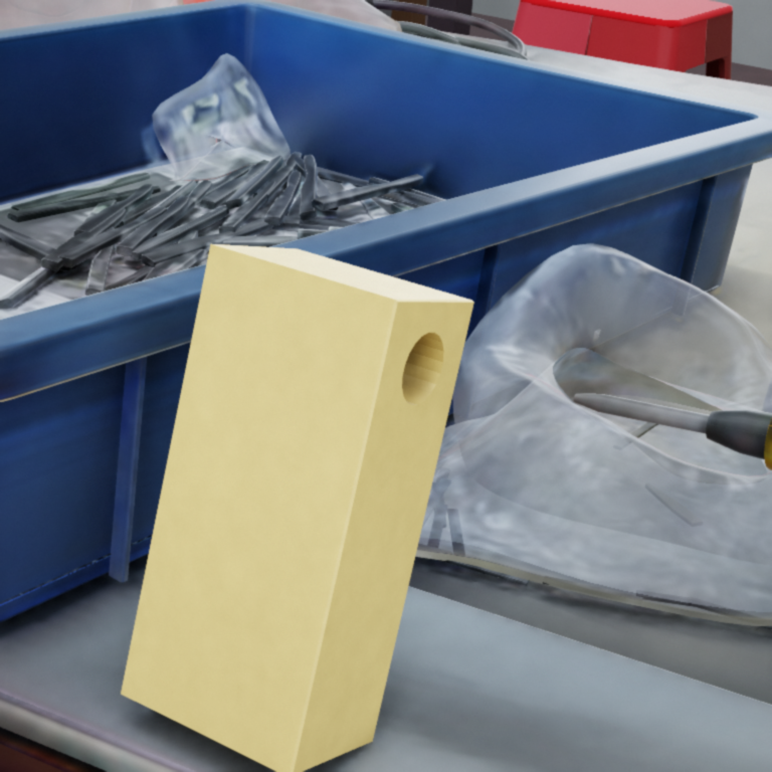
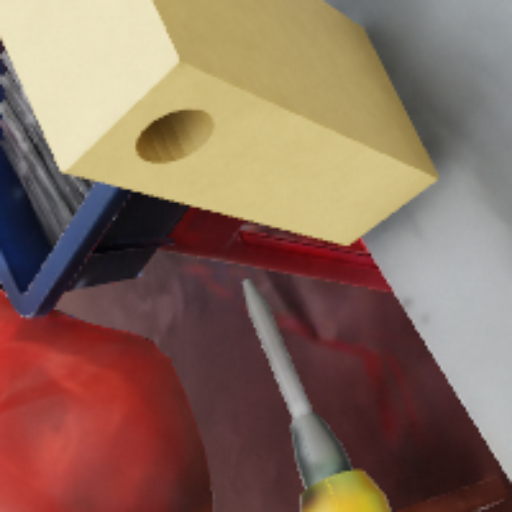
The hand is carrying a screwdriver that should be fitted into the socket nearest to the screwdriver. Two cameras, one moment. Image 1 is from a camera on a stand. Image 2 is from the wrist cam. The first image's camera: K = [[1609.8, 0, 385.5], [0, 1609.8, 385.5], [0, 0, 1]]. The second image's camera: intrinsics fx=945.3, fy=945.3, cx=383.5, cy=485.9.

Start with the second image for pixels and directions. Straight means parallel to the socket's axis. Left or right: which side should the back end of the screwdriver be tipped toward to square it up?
Right
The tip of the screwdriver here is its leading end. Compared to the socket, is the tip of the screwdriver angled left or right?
Right.
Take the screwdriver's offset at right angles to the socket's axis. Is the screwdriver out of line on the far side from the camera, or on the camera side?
On the camera side, 4.0 mm.
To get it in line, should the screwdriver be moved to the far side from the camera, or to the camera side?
To the far side from the camera, 4.0 mm.
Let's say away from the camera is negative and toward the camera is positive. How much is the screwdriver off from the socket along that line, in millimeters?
+4.0 mm
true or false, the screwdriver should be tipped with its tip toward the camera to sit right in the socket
true
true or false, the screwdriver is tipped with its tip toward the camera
false
